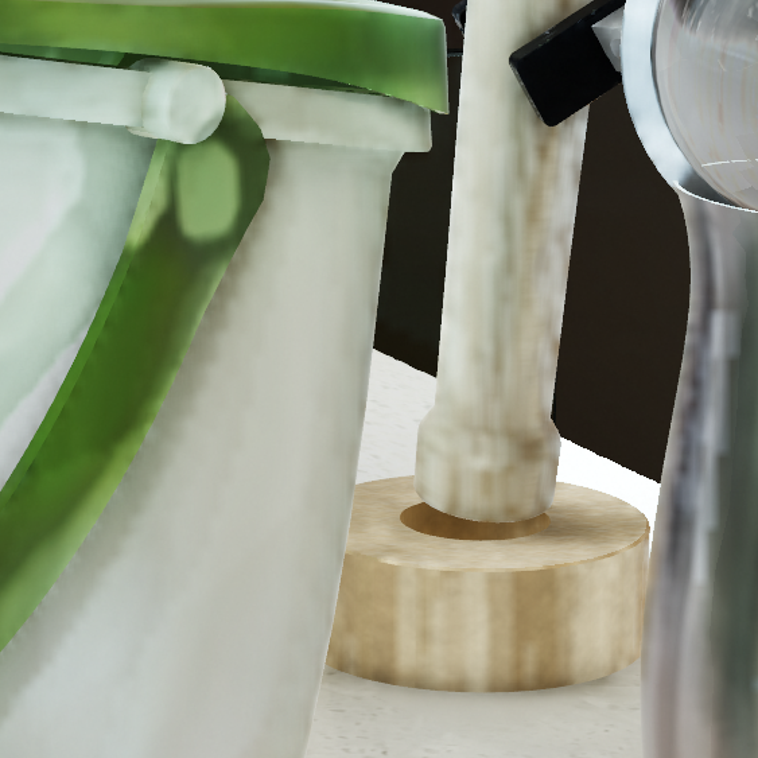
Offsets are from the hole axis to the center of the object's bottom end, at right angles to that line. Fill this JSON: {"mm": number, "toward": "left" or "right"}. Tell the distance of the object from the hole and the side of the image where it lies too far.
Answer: {"mm": 2.1, "toward": "right"}
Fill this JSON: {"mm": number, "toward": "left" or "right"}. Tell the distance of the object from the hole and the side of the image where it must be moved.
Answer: {"mm": 2.1, "toward": "left"}
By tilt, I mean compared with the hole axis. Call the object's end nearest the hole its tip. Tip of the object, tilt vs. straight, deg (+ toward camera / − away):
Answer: -7°
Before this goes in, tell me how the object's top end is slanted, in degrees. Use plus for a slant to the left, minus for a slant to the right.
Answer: -4°
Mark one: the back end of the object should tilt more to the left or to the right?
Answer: left
